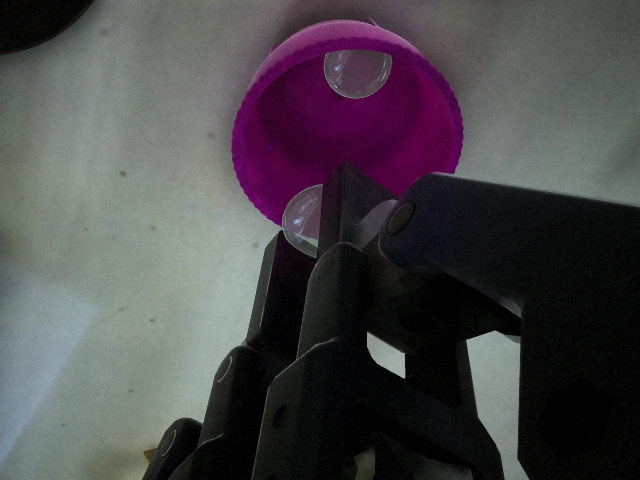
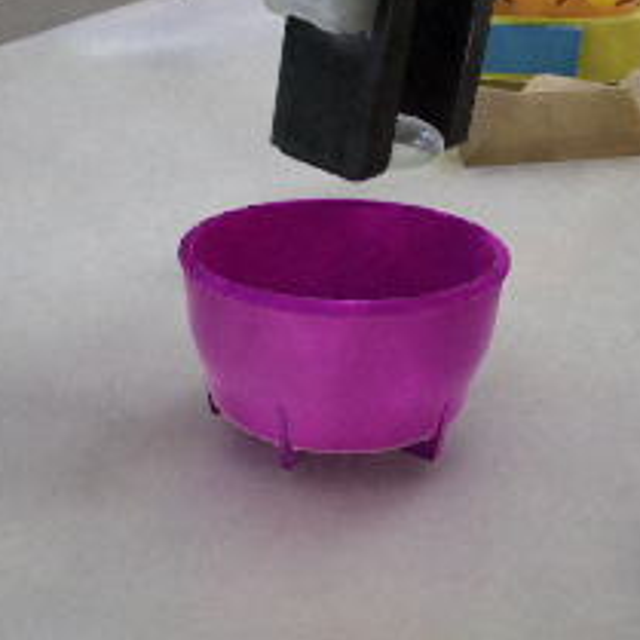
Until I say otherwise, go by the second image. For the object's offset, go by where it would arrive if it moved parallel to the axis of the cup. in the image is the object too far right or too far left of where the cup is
too far right
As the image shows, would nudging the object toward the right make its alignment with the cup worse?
Yes
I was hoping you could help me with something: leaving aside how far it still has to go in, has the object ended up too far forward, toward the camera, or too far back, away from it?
back
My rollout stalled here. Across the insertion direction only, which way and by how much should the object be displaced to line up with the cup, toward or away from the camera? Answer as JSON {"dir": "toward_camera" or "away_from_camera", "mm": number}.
{"dir": "toward_camera", "mm": 9}
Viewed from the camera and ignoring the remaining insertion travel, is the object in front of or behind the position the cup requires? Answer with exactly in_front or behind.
behind
